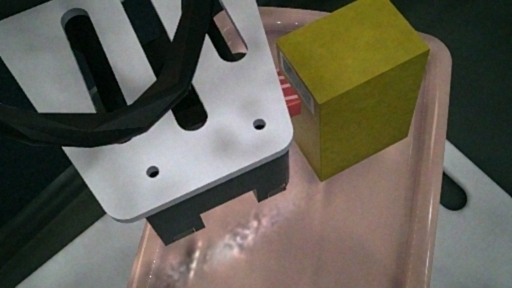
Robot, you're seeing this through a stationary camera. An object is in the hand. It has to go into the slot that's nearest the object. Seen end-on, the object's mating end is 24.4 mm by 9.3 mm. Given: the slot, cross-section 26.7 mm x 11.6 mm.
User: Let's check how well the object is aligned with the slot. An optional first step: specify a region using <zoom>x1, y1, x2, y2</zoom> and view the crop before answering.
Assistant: <zoom>260, 30, 360, 130</zoom>
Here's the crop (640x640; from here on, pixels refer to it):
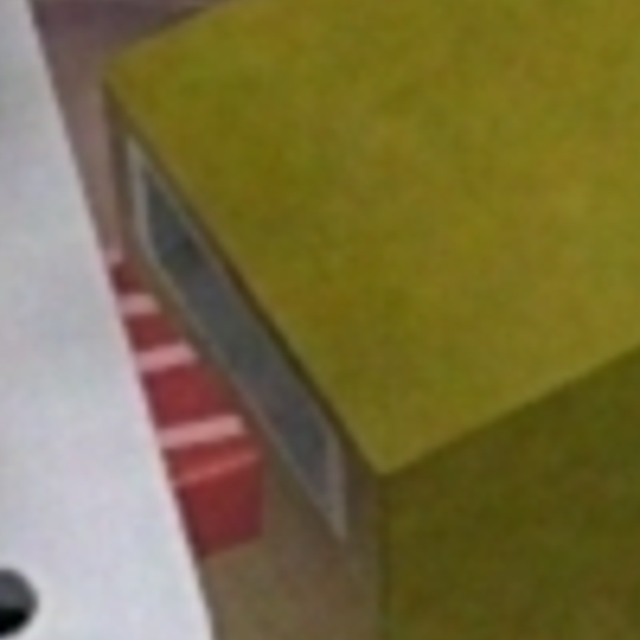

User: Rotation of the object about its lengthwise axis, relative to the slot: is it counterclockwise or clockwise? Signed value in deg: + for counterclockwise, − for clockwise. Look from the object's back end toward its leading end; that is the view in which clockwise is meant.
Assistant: 9

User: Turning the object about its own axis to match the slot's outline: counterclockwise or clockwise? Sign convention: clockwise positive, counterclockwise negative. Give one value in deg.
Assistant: 9

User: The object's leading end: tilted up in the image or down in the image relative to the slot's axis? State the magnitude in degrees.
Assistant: 6° down

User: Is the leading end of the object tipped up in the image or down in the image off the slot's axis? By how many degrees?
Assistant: 6° down

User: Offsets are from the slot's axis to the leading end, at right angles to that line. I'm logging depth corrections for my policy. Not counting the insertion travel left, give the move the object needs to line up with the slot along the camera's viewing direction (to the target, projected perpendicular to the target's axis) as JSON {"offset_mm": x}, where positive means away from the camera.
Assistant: {"offset_mm": 4.4}

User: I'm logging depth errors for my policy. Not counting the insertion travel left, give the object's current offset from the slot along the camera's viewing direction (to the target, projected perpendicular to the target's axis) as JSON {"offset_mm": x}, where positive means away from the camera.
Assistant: {"offset_mm": -4.4}

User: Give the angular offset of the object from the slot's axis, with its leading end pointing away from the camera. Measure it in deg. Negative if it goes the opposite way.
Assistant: 6

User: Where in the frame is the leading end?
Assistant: (187, 384)

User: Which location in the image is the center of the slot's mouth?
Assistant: (235, 336)

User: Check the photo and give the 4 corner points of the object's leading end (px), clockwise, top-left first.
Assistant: (108, 234), (271, 450), (269, 538), (110, 322)

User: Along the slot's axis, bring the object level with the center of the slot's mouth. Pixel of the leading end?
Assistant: (258, 349)

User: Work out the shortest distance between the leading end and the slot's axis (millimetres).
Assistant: 4.6
